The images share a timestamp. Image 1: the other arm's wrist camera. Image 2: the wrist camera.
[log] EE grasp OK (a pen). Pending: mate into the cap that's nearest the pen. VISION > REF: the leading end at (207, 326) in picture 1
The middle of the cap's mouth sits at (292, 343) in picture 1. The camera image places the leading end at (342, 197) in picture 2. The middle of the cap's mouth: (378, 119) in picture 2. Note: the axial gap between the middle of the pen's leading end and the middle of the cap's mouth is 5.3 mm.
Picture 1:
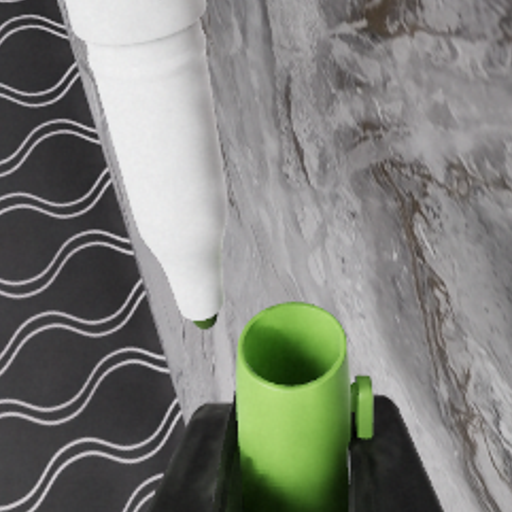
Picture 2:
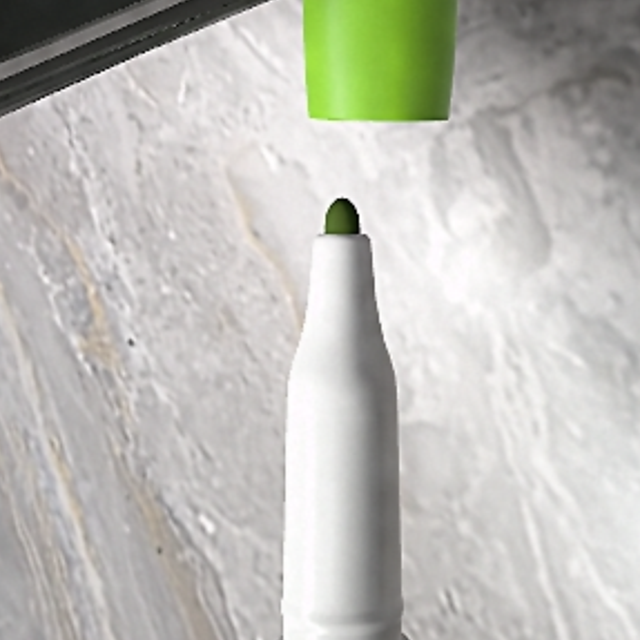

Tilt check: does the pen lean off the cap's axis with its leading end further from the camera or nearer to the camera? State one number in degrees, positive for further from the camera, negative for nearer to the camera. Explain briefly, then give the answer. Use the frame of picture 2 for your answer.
Leading end at (342, 197)
20 mm back along its center line: (342, 474)
If it were straight, that would be at (339, 467)
The difference has a component of 7.3 px nearer to the camera
At about 4.27 px/mm, that's 7.3 / 4.27 = 1.7 mm
Its tail end leans asin(1.7 / 20) = 5° that way, so its leading end points further from the camera
Answer: +5
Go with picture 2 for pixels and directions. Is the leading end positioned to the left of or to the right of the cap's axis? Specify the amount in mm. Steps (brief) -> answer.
Leading end at (342, 197), cap at (378, 119)
Gap along the axis ≈ 5.3 mm
Pushed straight in, it lands at (343, 121)
Its miss has a component of 35.5 px to the left
Scale that way ≈ 13.51 px/mm
Offset = 35.5 / 13.51 = 2.6 mm
Answer: 2.6 mm left
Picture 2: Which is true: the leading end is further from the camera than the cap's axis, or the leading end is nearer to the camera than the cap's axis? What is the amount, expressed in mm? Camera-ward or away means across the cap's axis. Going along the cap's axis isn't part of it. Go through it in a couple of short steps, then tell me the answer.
Picture 2: leading end at (342, 197), cap at (378, 119)
Picture 1: leading end at (207, 326), cap at (292, 343)
Let g be the gap along the axis, d the offset away from picture 2's camera, and s the offset to the right in picture 2
s ≈ -2.6 mm
In picture 2 it looks 5.6 mm out along the axis: 1.0 g - 0.03 d = 5.6
In picture 1 it looks -7.9 mm across the axis (right is positive): 1.0 d + 0.05 s = -7.9
Solving: g = 5.4 mm, d = -7.8 mm
Answer: 7.8 mm nearer
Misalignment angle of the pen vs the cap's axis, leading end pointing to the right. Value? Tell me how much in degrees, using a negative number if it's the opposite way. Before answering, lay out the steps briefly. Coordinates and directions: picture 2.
Leading end at (342, 197)
20 mm back along its center line: (342, 474)
If it were straight, that would be at (339, 467)
The difference has a component of 3.6 px to the right
At about 13.72 px/mm, that's 3.6 / 13.72 = 0.3 mm
Its tail end leans asin(0.3 / 20) = 1° that way, so its leading end points to the left
Answer: -1
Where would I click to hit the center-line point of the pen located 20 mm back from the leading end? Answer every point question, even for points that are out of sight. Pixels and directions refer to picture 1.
(169, 150)
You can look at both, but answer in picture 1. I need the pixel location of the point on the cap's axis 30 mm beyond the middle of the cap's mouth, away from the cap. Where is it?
(283, 84)
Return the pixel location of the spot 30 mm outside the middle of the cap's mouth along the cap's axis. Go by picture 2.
(373, 494)
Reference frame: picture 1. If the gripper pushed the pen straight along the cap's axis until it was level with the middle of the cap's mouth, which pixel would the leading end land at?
(210, 367)
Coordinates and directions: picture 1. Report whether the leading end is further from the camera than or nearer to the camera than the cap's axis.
Nearer
